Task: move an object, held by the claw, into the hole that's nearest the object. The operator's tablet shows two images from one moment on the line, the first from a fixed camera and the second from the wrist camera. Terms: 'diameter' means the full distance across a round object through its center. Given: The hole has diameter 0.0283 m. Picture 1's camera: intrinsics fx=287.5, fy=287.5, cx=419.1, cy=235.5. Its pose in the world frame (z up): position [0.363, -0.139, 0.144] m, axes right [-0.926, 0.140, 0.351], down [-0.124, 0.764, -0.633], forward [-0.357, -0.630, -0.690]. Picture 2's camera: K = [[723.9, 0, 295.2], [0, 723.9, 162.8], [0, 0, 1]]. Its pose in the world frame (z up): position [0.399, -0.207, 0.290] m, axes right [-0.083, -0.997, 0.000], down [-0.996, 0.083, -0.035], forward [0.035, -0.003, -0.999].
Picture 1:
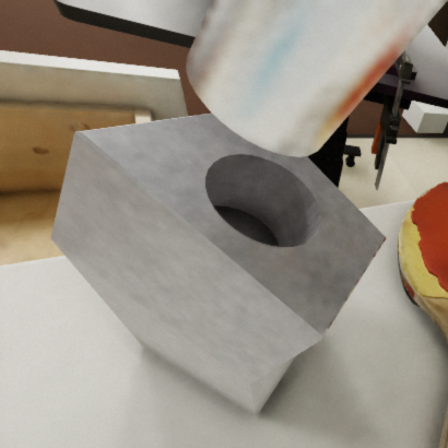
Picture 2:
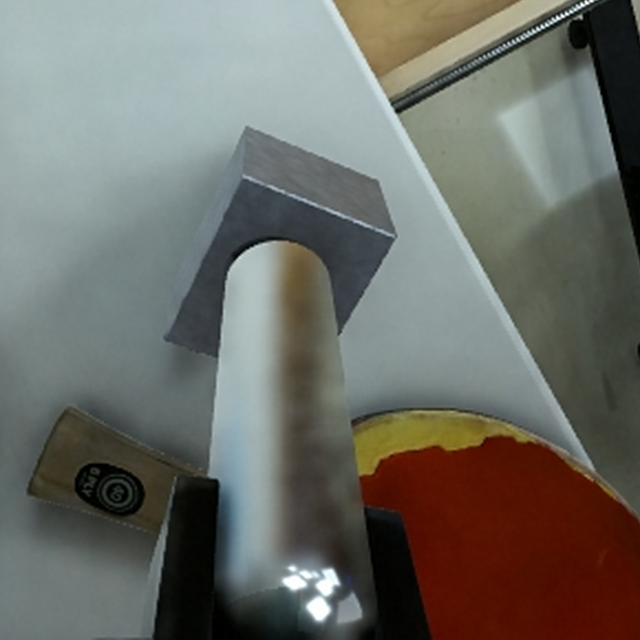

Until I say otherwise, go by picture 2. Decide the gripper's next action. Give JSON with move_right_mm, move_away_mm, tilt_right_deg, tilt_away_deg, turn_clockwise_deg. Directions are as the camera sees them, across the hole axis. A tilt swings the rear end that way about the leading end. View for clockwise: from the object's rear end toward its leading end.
{"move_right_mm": -1.6, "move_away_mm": 11.8, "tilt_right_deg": 0, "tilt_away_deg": -1, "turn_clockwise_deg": 0}
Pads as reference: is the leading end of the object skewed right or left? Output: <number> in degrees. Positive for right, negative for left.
0
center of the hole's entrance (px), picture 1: [271, 199]
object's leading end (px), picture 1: [261, 109]
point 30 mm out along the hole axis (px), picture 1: [340, 115]
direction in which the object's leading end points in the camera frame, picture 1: [-0.72, 0.51, 0.46]
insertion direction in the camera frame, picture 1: [-0.72, 0.52, 0.47]
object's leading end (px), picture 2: [278, 283]
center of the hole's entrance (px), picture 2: [271, 280]
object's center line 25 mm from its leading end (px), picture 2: [279, 347]
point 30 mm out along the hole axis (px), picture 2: [272, 348]
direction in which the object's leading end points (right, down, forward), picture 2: [-0.04, -0.41, 0.91]
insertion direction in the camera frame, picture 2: [-0.04, -0.40, 0.92]
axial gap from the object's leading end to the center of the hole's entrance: 19 mm
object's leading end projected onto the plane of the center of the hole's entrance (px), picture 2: [277, 243]
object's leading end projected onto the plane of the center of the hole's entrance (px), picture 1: [223, 169]
